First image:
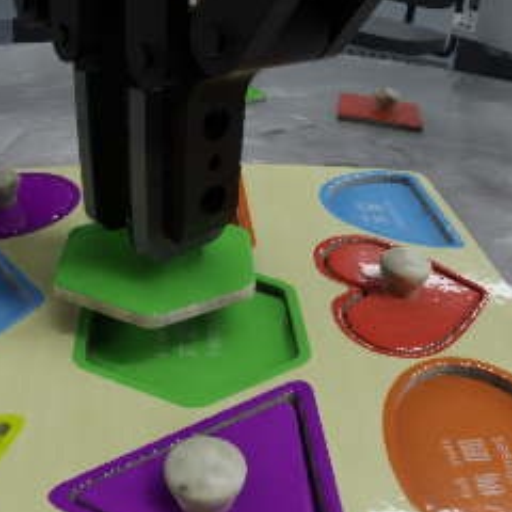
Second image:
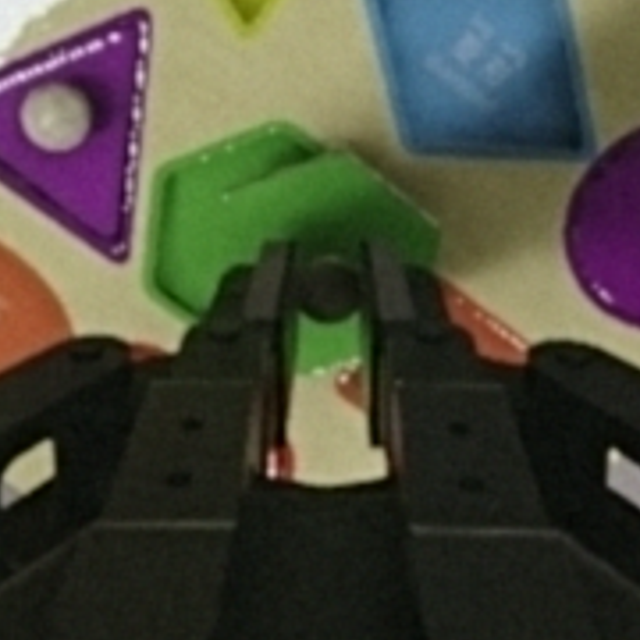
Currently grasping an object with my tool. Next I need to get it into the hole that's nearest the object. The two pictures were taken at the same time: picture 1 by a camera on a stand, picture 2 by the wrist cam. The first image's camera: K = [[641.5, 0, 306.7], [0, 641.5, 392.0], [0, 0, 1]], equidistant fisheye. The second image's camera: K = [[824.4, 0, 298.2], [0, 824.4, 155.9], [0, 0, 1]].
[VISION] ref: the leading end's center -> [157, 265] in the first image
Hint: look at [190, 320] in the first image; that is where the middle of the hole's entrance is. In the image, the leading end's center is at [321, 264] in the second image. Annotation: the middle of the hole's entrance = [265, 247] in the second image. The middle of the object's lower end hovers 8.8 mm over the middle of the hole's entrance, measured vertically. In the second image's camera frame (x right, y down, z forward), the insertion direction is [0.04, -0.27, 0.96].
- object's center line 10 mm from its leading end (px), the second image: [321, 285]
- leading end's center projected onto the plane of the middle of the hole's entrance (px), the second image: [322, 248]
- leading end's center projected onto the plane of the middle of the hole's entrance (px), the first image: [157, 297]
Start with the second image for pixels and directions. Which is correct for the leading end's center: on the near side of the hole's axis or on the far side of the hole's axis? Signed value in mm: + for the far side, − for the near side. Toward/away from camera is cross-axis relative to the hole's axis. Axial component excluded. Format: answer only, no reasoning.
-1
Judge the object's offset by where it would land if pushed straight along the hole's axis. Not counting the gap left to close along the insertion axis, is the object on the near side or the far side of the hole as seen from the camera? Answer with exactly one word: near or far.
near
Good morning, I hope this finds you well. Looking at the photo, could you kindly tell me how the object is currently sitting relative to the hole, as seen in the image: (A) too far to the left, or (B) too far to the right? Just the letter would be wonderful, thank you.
B
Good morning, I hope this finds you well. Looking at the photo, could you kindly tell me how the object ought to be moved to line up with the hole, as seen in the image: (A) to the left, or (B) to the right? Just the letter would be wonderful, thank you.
A
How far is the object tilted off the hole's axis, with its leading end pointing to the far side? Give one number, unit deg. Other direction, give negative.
-1
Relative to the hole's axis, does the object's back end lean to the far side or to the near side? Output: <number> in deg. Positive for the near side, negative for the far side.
-1
